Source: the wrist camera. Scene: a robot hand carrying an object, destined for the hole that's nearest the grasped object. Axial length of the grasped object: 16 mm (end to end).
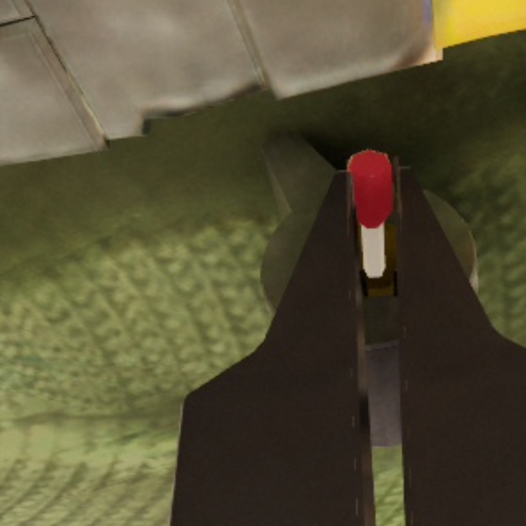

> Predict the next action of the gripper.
Swing the object's back end 4° left and 3° toward the camera, pivoting on its leading end. Move the object 0.3 cm away from the camera. Then push it straight in.

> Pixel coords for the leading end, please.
(374, 272)

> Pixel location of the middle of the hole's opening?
(366, 257)

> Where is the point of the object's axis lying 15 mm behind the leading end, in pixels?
(368, 166)

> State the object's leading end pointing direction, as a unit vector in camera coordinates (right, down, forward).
[0.06, 0.65, 0.75]

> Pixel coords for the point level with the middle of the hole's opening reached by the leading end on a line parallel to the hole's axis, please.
(375, 280)

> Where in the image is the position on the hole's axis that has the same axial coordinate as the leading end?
(365, 249)

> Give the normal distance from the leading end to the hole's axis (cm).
0.4 cm
